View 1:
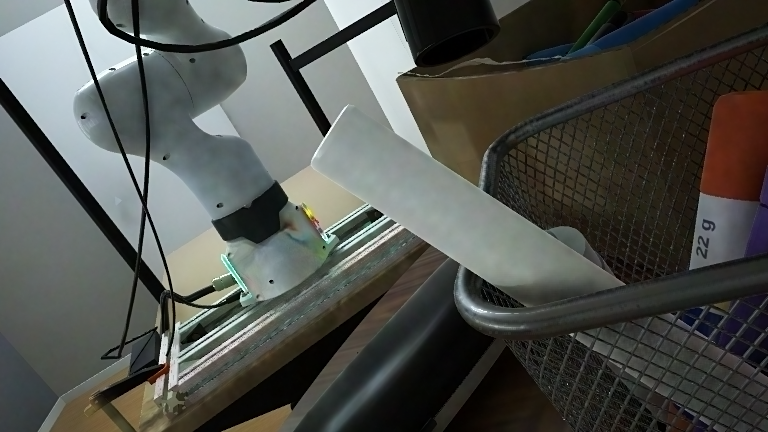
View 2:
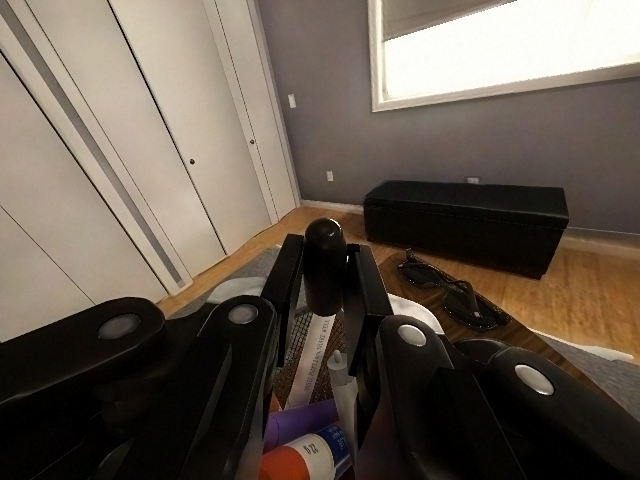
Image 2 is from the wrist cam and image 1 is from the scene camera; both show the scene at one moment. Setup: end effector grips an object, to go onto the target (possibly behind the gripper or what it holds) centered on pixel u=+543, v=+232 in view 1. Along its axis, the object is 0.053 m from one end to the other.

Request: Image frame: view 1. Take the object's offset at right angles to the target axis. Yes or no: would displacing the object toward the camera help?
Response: Yes

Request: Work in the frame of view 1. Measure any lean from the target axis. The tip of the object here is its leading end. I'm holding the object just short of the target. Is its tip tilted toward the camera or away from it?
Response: Toward the camera.

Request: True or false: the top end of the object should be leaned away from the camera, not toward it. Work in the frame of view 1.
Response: False

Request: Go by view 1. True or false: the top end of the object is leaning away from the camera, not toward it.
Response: True

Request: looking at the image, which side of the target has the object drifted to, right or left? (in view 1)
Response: left

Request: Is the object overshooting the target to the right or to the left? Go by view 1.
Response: left

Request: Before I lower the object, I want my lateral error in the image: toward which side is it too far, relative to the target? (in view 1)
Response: The left.
